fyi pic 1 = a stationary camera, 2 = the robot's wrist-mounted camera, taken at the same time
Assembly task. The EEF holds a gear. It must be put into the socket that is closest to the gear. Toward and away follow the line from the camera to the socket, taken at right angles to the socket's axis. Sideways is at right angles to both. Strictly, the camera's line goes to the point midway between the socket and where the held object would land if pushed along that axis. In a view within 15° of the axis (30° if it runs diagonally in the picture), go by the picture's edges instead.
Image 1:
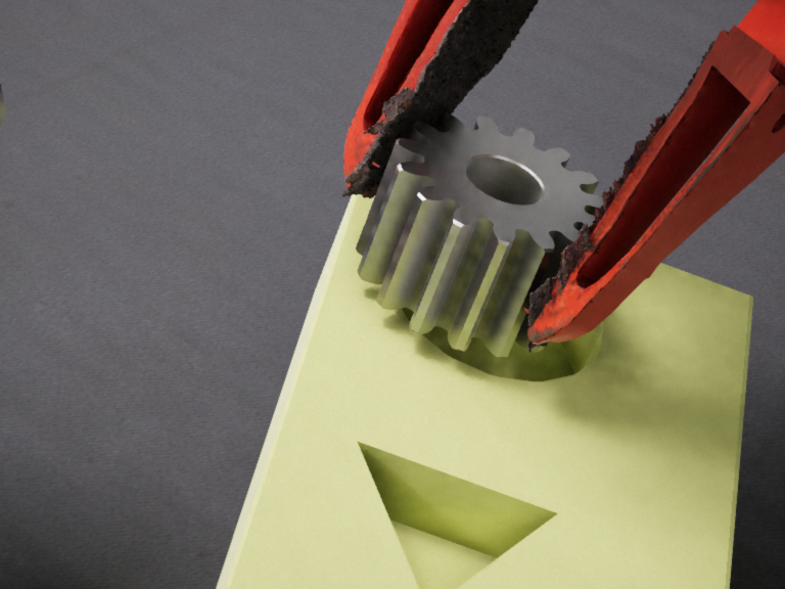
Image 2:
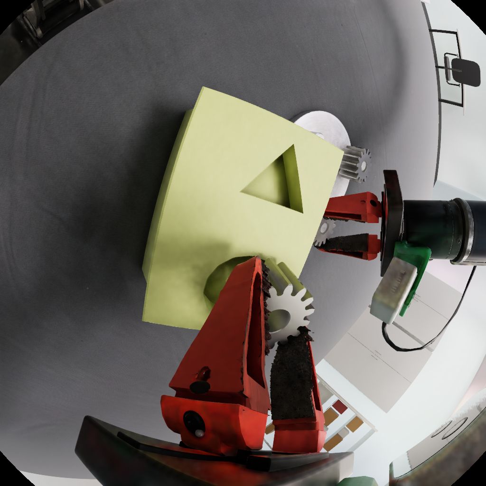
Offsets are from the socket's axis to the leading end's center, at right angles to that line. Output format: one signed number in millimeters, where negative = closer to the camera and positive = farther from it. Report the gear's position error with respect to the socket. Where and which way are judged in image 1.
-4.4
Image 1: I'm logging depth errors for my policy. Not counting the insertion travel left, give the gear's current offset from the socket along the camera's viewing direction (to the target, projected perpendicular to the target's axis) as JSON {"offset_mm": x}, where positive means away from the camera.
{"offset_mm": -4.4}
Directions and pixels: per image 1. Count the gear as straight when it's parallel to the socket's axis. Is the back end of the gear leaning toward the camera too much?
No
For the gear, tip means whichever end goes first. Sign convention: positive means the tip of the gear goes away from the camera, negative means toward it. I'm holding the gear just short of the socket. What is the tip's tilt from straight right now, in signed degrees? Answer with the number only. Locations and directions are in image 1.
-5
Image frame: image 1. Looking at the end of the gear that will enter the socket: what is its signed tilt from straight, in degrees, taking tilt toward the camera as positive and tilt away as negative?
5°
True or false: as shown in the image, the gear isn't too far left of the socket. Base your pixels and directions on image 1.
False
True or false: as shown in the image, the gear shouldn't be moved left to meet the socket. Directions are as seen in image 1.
True
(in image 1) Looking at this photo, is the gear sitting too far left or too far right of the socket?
It's sitting too far left.
